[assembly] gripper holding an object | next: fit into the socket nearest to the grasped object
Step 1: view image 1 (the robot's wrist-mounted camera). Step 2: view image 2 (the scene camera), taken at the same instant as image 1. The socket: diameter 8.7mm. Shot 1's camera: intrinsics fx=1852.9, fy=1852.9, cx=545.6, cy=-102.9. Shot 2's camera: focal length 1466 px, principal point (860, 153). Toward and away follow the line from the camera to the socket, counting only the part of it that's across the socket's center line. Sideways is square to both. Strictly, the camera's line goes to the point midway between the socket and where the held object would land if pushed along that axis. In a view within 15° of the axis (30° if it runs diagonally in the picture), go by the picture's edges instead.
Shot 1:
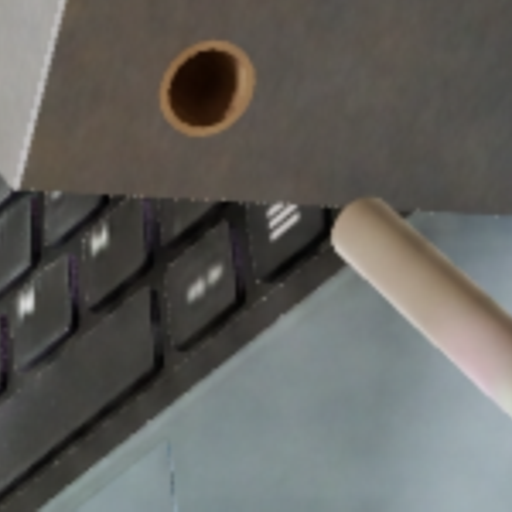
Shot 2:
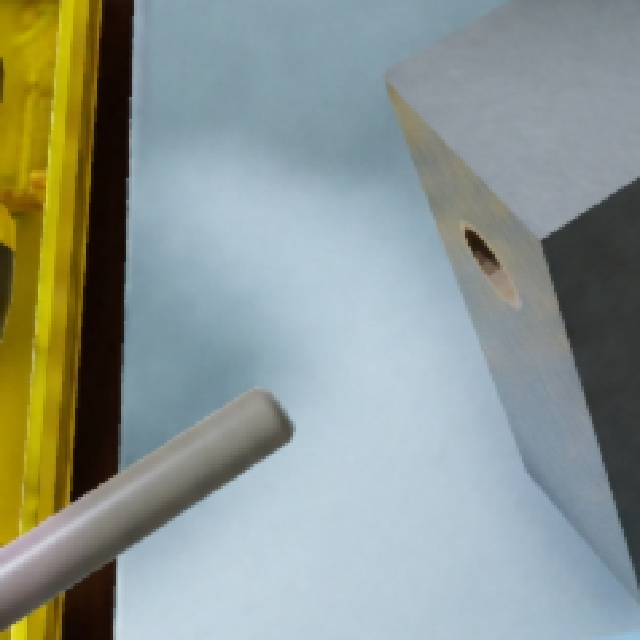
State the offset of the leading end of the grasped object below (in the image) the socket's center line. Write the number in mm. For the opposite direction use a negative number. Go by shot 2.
0.8
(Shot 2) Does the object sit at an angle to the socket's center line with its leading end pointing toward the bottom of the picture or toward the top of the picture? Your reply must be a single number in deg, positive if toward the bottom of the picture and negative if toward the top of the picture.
0
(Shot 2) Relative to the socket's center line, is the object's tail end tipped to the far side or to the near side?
far side
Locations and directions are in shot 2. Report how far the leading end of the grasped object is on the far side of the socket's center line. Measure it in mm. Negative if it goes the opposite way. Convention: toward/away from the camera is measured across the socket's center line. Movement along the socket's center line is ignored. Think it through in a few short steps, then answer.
Shot 2: leading end at (282, 408), socket at (489, 265)
Shot 1: leading end at (355, 221), socket at (207, 88)
Let g be the gap along the axis, d the offset away from shot 2's camera, and s the offset downward in shot 2
s ≈ 0.8 mm
In shot 2 it looks 24.1 mm out along the axis: 0.98 g + 0.2 d = 24.1
In shot 1 it looks 19.3 mm out along the axis: 0.52 g + 0.85 d + 0.08 s = 19.3
Solving: g = 22.8 mm, d = 8.7 mm
So: 8.7
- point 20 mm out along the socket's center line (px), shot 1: (288, 161)
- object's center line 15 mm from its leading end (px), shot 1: (440, 299)
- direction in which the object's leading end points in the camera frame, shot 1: [-0.59, -0.35, 0.72]
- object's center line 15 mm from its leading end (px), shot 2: (139, 500)
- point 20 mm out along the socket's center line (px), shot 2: (309, 380)
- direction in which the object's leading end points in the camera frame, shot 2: [0.78, -0.53, 0.32]
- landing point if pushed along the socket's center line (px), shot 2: (479, 281)
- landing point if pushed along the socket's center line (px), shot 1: (259, 135)
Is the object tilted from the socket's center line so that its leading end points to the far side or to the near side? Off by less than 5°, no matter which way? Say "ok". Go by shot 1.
near side
